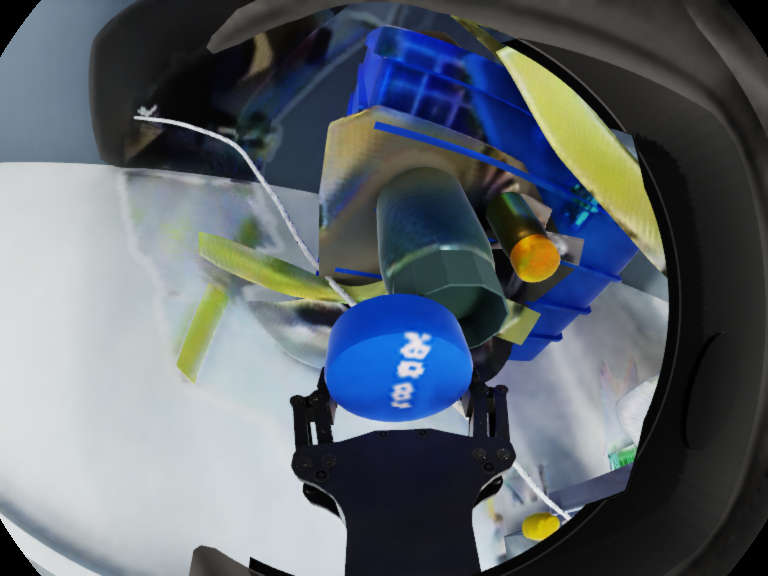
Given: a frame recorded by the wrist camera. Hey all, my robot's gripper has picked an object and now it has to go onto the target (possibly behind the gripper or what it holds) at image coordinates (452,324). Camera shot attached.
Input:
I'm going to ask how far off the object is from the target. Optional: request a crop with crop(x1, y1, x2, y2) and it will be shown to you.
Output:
crop(160, 166, 570, 576)
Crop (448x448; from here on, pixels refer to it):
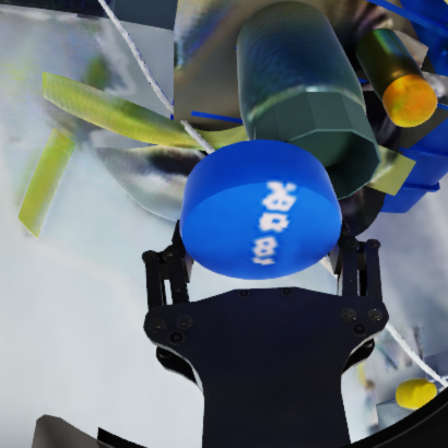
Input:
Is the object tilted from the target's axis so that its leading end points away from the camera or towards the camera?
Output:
away
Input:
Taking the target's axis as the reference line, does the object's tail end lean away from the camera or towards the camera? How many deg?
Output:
towards, 13°
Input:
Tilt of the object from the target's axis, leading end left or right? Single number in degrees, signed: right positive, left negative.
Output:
-1
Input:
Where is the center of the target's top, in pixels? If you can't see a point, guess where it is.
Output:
(319, 173)
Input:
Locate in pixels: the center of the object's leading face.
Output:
(257, 198)
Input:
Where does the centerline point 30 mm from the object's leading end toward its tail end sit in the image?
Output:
(261, 246)
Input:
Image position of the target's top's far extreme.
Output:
(320, 205)
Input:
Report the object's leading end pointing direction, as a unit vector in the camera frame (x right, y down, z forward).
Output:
[-0.03, -0.56, 0.83]
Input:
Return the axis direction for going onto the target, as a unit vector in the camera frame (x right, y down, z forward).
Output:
[-0.05, -0.73, 0.68]
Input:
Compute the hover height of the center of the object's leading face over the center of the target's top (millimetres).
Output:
9.1 mm
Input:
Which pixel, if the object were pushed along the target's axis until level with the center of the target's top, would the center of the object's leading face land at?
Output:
(256, 183)
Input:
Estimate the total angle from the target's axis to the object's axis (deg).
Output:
13°
